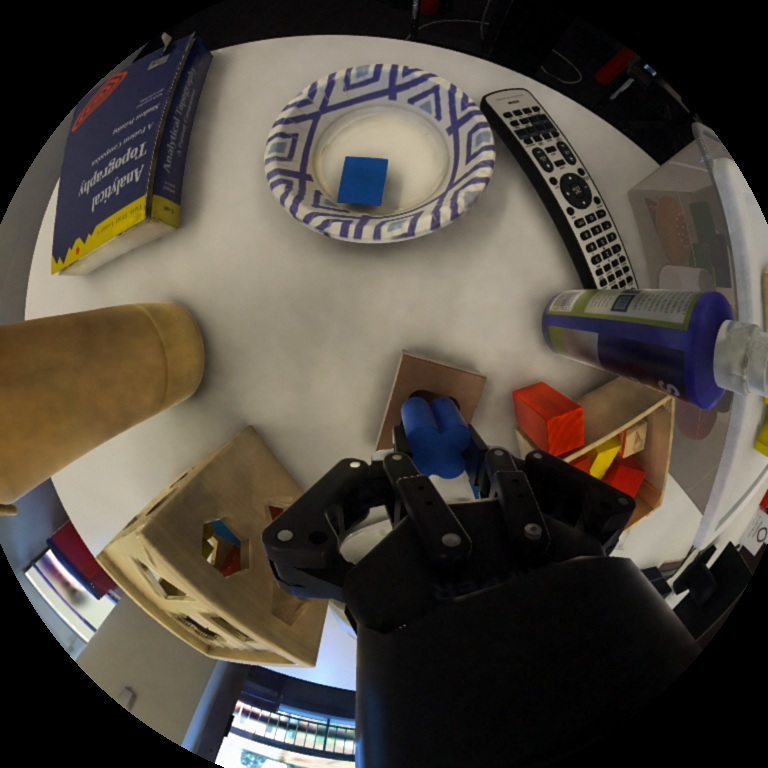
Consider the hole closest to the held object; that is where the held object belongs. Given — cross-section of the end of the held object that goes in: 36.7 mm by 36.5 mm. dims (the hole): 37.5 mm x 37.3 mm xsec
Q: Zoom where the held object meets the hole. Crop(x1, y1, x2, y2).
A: crop(340, 340, 480, 480)
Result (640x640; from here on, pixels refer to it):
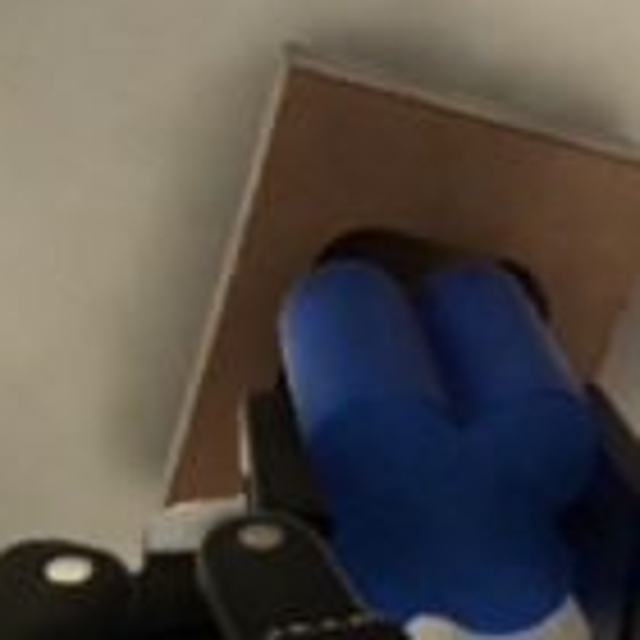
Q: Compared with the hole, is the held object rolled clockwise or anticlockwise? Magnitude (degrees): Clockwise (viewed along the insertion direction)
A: Anticlockwise, 13°
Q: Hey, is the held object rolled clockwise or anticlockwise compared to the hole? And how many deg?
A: Anticlockwise, 13°
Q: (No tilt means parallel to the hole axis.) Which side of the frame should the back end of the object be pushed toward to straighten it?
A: Left
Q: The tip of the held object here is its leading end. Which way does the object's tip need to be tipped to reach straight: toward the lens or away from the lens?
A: Away from the lens, by 6°.
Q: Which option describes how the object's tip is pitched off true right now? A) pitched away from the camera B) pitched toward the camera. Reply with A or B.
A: B
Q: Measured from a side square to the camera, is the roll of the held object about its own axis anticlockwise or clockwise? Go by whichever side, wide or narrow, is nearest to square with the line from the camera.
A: Clockwise
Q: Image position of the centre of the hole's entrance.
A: [411, 360]
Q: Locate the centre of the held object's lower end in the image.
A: [400, 374]
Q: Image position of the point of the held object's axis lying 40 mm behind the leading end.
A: [450, 528]
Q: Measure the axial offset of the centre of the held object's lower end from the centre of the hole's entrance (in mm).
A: 4.5 mm
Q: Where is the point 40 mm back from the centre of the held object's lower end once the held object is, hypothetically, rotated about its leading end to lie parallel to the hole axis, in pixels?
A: [434, 505]
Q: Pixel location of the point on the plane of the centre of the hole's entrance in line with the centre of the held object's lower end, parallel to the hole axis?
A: [397, 362]
